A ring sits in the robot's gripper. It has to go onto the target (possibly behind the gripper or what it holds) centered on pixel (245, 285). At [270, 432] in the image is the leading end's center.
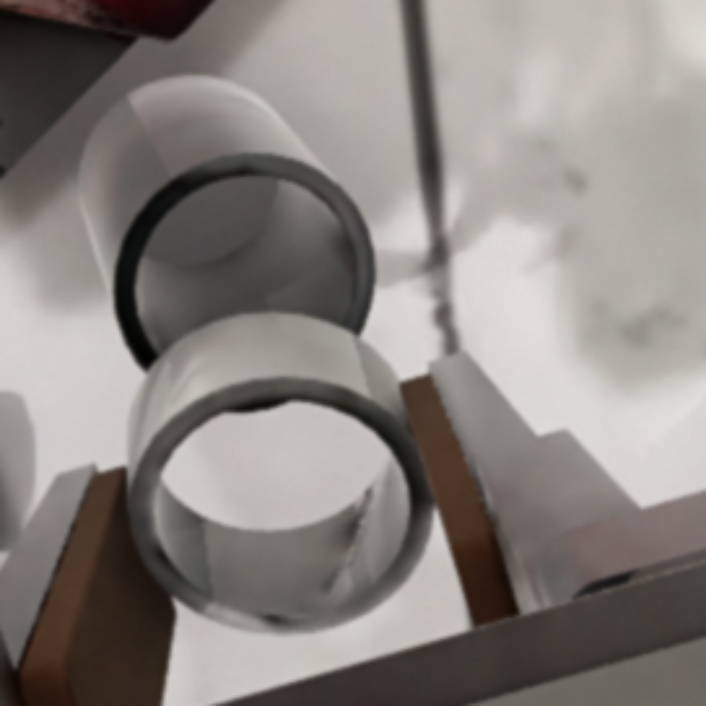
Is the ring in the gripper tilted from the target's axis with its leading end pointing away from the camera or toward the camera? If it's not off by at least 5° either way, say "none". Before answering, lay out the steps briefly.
Leading end at [270, 432]
10 mm back along its center line: [277, 481]
If it were straight, that would be at [284, 474]
The difference has a component of 5.1 px away from the camera
At about 10.45 px/mm, that's 5.1 / 10.45 = 0.5 mm
Its tail end leans asin(0.5 / 10) = 3° that way, so its leading end points toward the camera
So: none
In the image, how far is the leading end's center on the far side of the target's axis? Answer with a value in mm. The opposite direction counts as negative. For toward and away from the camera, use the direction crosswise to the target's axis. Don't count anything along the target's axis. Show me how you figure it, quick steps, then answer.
Leading end at [270, 432], target at [245, 285]
Gap along the axis ≈ 4.7 mm
Pushed straight on, it lands at [264, 414]
Its miss has a component of 127.0 px away from the camera
Scale that way ≈ 9.9 px/mm
Offset = 127.0 / 9.9 = 12.8 mm
So: 12.8
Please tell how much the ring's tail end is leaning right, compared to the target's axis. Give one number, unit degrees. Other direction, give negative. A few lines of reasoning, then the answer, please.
Leading end at [270, 432]
10 mm back along its center line: [277, 481]
If it were straight, that would be at [284, 474]
The difference has a component of 8.9 px left
At about 11.4 px/mm, that's 8.9 / 11.4 = 0.8 mm
Its tail end leans asin(0.8 / 10) = 5° that way, so its leading end points right
So: -5
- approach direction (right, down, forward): [-0.11, -0.28, 0.96]
